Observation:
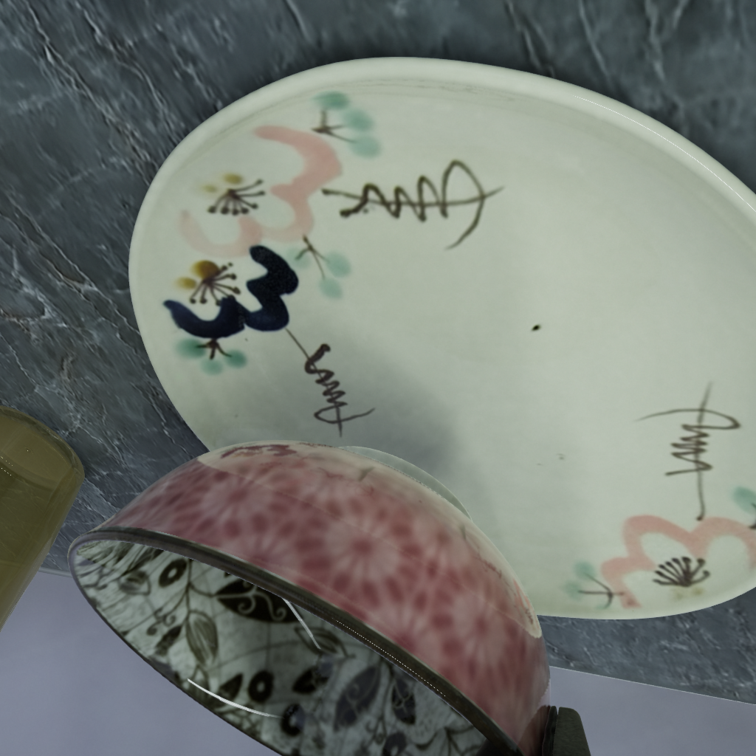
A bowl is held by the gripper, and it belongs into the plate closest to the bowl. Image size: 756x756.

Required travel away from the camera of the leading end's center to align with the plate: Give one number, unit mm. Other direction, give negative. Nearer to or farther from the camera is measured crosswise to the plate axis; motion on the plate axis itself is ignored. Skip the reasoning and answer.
-7.9
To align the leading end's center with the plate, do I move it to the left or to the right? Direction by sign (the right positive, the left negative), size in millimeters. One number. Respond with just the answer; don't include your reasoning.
3.6
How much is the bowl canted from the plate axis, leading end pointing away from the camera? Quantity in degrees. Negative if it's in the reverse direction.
-4
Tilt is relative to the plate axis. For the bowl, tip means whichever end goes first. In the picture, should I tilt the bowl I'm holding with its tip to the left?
Yes
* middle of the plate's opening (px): (445, 415)
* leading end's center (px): (394, 504)
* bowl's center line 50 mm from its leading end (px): (300, 676)
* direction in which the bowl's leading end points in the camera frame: [0.43, -0.69, 0.58]
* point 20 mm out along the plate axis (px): (422, 470)
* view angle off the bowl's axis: 62 degrees
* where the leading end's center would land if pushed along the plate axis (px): (426, 426)
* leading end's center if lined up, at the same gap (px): (413, 494)
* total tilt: 6 degrees
